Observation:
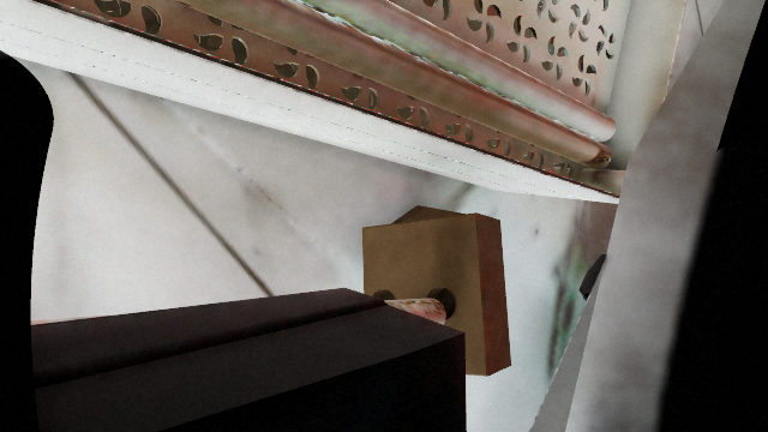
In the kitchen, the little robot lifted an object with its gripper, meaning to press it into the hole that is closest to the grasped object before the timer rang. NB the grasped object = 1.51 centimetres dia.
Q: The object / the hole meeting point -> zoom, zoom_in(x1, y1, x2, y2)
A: zoom_in(380, 260, 500, 380)
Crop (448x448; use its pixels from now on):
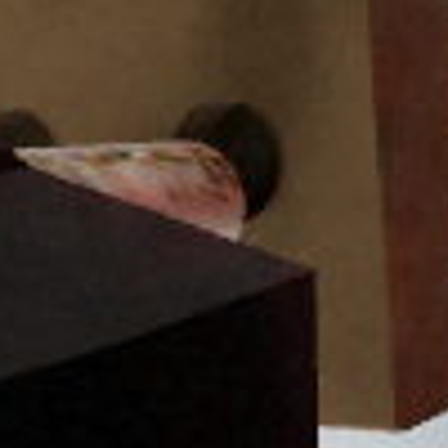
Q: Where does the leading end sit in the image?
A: (190, 203)
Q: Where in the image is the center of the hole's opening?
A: (224, 161)
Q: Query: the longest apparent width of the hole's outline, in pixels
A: 127
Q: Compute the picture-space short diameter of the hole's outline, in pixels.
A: 111
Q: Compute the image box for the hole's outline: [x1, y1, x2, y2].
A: [169, 98, 280, 224]
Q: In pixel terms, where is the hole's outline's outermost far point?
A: (169, 167)
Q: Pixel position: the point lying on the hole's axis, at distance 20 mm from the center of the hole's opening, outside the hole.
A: (149, 167)
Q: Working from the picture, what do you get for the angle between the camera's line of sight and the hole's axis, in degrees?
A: 27
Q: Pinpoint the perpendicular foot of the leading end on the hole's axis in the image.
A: (173, 165)
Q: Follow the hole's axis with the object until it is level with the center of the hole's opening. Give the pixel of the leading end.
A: (240, 196)
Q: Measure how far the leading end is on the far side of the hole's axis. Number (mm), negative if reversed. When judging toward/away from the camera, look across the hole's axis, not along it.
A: -2
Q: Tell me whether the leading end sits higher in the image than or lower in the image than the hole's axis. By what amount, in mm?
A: 5 mm lower
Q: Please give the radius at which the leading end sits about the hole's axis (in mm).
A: 5
